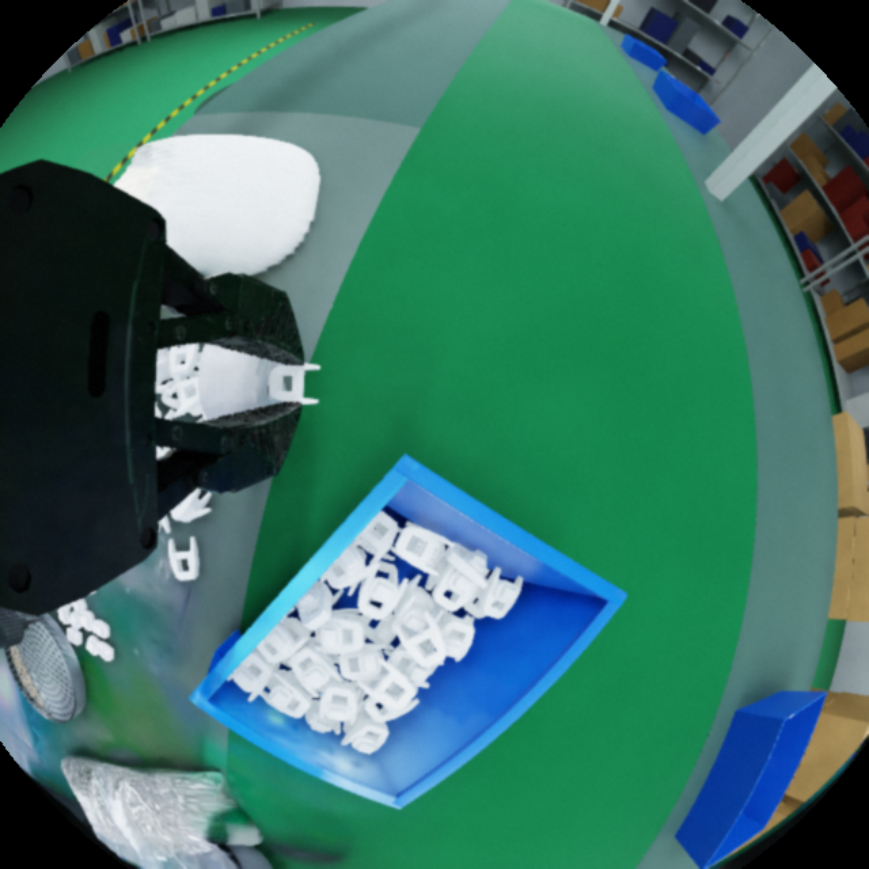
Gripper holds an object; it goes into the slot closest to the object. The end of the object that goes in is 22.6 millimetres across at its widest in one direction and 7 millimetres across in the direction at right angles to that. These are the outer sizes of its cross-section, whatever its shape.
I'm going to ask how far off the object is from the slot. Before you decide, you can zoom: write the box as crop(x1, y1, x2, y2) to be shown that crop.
crop(200, 310, 340, 450)
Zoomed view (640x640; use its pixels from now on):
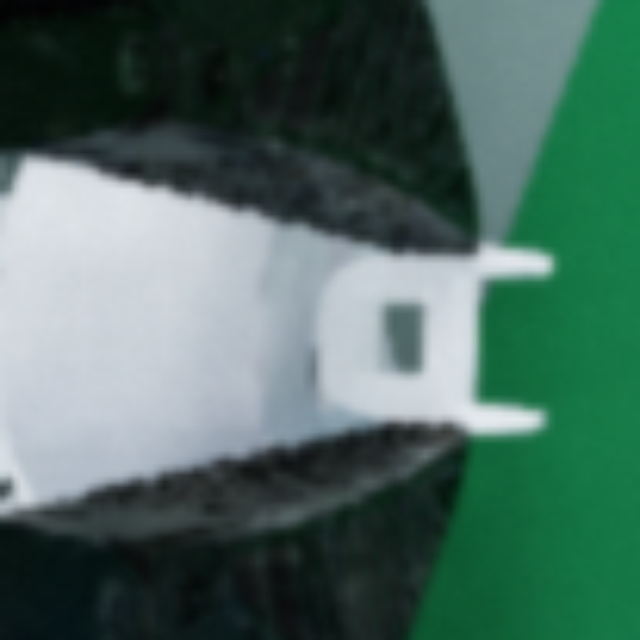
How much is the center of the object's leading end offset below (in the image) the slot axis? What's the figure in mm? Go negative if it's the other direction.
3.2
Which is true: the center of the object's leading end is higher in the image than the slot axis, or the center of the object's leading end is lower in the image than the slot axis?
lower
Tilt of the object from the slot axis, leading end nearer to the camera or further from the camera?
further
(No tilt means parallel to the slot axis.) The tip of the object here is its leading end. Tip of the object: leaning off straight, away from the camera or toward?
Away
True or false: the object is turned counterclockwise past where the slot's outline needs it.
True
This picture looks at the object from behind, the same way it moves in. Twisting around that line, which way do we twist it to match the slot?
Clockwise.
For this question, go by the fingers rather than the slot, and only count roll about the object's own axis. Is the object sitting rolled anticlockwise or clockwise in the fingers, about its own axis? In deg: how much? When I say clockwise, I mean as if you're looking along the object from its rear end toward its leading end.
clockwise, 2°
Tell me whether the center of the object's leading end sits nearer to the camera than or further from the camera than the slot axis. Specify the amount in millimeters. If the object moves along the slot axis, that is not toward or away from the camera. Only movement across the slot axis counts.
Can't tell exactly from this view: probably between 18.0 mm nearer and 5.0 mm nearer. A closer look or another angle would help.
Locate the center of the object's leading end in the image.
[329, 336]
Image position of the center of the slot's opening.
[331, 312]
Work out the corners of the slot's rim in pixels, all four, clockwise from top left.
[337, 205], [355, 238], [328, 419], [307, 393]
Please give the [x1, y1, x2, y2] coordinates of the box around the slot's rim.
[307, 205, 355, 419]
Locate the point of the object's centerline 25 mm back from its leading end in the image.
[501, 340]
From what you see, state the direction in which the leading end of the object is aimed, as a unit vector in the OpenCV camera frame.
[-0.99, -0.07, 0.12]
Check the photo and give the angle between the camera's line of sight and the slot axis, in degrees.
74°
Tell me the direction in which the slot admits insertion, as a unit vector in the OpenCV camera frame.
[-0.99, -0.05, -0.16]
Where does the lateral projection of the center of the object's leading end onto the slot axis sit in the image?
[356, 313]
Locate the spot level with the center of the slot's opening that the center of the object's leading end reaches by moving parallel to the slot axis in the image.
[303, 336]
